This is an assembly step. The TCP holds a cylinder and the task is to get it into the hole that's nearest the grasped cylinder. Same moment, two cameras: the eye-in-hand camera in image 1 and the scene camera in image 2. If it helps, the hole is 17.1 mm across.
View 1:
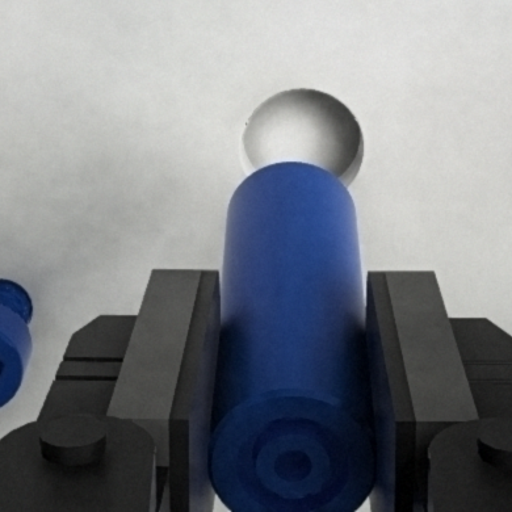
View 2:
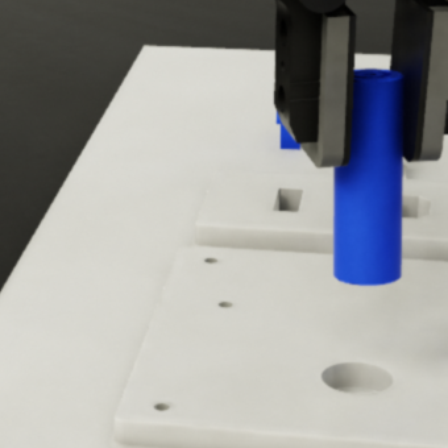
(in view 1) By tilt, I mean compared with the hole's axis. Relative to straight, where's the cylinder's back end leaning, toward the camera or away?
It's leaning away from the camera.
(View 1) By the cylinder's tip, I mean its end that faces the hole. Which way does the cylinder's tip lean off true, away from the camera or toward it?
Toward
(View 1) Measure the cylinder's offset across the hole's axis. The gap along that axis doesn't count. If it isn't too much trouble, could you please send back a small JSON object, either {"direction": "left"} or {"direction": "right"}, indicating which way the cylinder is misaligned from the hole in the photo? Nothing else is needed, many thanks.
{"direction": "left"}
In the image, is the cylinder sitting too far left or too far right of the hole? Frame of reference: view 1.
Left
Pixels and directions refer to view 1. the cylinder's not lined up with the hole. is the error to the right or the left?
to the left
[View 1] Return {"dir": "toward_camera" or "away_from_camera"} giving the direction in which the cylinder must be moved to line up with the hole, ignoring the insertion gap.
{"dir": "toward_camera"}
